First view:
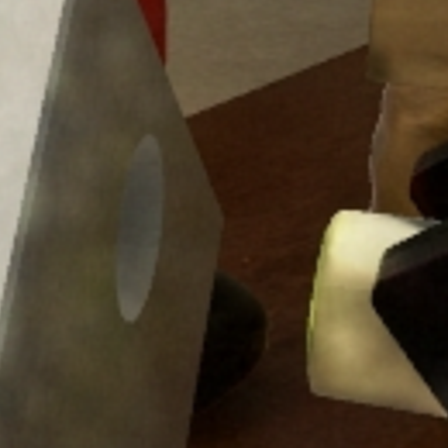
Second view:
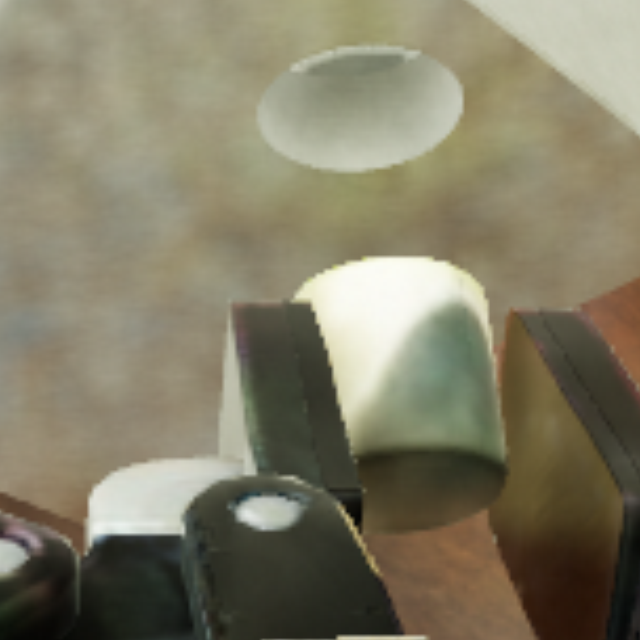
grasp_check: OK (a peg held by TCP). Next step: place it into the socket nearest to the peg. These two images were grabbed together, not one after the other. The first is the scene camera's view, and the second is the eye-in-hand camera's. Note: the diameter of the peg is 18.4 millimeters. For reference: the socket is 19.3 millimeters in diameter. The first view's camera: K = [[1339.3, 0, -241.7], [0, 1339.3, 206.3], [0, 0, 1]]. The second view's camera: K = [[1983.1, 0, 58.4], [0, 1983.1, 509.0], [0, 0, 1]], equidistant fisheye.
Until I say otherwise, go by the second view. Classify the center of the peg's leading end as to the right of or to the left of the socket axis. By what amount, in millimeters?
0.0 mm
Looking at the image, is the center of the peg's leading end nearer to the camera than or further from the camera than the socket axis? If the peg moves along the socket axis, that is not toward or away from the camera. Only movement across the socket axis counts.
Further
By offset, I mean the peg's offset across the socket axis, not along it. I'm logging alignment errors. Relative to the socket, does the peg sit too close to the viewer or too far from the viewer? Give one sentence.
It sits too far from the viewer.
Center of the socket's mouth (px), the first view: (140, 228)
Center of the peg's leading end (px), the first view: (319, 301)
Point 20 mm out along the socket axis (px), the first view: (352, 250)
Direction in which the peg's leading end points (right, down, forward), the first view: [-0.88, -0.12, 0.47]
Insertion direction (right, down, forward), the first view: [-0.87, -0.10, 0.48]
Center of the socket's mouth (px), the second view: (360, 110)
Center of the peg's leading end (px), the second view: (384, 302)
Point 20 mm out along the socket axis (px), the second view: (382, 290)
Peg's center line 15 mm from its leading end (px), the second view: (401, 448)
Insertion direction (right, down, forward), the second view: [-0.02, -0.90, 0.44]
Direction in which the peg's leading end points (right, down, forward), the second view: [-0.02, -0.91, 0.42]
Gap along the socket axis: 17.2 mm
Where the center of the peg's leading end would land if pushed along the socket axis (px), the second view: (366, 151)
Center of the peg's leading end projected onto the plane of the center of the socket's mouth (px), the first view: (144, 279)
